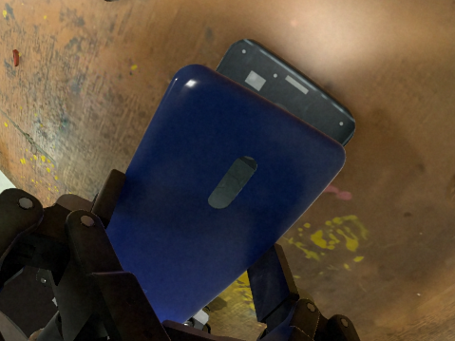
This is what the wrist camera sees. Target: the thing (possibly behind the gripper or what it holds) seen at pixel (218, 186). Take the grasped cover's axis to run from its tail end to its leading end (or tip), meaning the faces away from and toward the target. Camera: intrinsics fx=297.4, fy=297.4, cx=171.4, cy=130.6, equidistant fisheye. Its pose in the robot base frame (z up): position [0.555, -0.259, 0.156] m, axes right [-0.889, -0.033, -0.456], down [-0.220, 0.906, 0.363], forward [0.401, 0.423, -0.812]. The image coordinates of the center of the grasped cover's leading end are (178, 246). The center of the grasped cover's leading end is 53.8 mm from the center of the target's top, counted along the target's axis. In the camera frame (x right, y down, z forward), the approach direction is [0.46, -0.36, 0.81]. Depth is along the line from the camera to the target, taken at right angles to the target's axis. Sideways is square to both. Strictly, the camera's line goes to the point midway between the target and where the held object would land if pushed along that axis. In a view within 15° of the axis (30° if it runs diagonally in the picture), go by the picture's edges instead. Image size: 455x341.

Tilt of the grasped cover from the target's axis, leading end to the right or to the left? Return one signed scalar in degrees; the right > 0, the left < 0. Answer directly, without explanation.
-19
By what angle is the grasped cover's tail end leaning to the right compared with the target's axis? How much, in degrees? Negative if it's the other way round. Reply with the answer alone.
19
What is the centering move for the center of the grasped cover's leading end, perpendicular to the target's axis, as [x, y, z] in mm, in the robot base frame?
[-1.5, -3.7, 0.0]
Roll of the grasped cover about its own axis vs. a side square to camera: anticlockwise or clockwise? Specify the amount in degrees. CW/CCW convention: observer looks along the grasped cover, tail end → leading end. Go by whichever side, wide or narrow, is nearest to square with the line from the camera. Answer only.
Clockwise, 21°
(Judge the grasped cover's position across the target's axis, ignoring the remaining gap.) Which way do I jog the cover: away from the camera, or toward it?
toward
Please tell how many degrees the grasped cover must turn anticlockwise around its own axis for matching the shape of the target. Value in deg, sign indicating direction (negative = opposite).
-2
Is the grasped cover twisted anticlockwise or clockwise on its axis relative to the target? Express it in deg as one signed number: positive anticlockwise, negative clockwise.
2
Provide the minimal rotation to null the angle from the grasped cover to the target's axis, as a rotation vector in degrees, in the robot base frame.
[1, 20, 0]
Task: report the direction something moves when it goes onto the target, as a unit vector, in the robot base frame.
[0.00, 0.00, -1.00]
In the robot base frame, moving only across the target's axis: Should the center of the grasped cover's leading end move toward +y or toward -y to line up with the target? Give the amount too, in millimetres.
-y, 3.7 mm
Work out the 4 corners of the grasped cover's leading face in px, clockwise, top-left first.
(184, 54), (352, 151), (175, 328), (70, 288)
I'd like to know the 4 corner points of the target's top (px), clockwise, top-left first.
(237, 30), (364, 124), (203, 278), (126, 218)
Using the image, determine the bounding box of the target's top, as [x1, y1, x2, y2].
[126, 30, 364, 278]
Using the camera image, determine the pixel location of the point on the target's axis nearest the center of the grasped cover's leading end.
(181, 242)
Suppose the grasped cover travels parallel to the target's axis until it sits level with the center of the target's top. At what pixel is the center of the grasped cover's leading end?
(215, 190)
